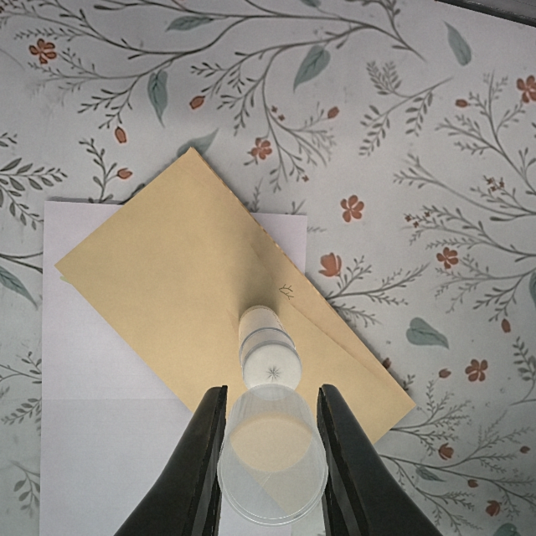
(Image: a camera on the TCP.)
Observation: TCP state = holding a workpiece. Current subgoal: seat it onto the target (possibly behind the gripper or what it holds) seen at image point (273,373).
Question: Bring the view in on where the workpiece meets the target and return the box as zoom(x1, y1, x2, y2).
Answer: zoom(140, 280, 380, 520)
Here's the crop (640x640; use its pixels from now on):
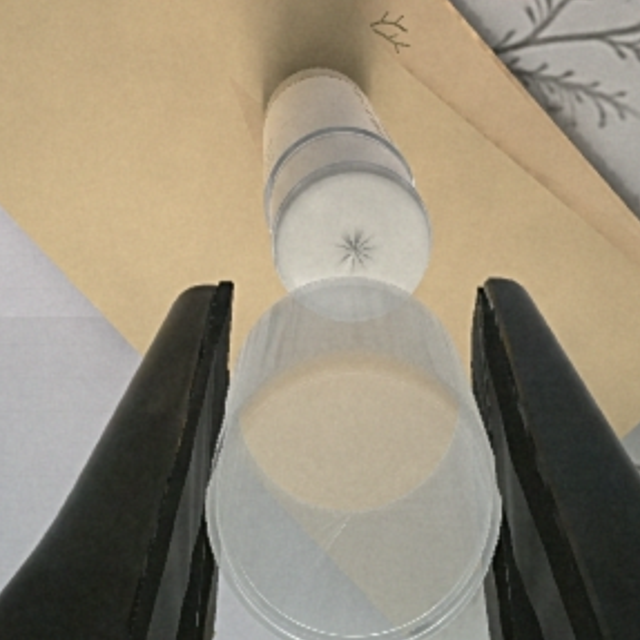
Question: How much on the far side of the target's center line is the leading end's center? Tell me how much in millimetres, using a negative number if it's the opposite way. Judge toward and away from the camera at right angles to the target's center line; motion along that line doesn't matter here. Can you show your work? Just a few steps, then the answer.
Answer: Leading end at (348, 395), target at (355, 250)
Gap along the axis ≈ 29.8 mm
Pushed straight on, it lands at (329, 293)
Its miss has a component of 35.4 px farther from the camera
Scale that way ≈ 6.96 px/mm
Offset = 35.4 / 6.96 = 5.1 mm
So: +5.1
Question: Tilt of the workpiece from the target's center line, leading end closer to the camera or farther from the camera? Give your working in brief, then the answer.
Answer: If it were straight, the workpiece would be seen about 27° from end-on
It's seen about 20° from end-on
Its rear end leans 27 - 20 = 7° closer to the camera, so its leading end points farther from the camera
So: farther
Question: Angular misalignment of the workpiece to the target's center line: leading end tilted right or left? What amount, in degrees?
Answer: right, 3 deg
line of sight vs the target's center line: 20 deg
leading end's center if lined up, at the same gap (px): (381, 340)
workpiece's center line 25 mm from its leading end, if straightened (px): (375, 539)
